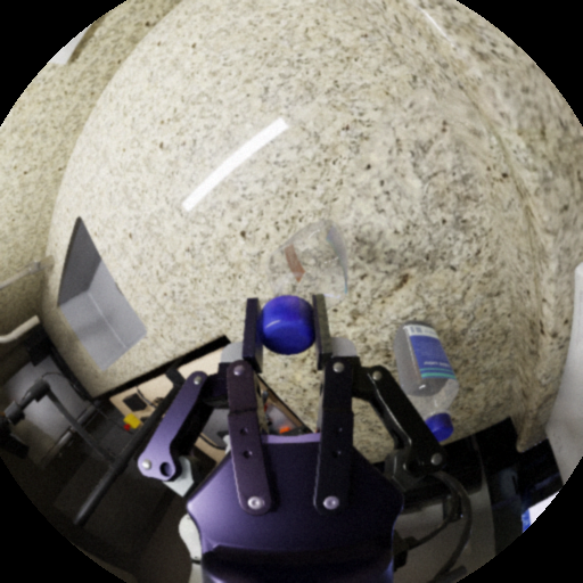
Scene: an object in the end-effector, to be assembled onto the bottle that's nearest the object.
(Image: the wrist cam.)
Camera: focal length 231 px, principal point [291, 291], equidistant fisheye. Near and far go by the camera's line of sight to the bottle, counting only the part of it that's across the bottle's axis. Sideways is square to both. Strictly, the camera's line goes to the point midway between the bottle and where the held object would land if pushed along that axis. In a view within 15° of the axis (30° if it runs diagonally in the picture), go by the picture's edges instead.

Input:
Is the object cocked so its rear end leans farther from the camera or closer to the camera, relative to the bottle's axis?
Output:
farther
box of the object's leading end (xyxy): [261, 294, 314, 332]
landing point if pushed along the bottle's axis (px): [297, 295]
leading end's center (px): [287, 315]
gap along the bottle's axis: 2.59 cm
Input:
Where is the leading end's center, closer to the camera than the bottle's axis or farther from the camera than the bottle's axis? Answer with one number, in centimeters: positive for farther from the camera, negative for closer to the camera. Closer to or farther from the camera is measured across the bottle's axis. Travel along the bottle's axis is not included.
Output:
-0.04
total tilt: 20°
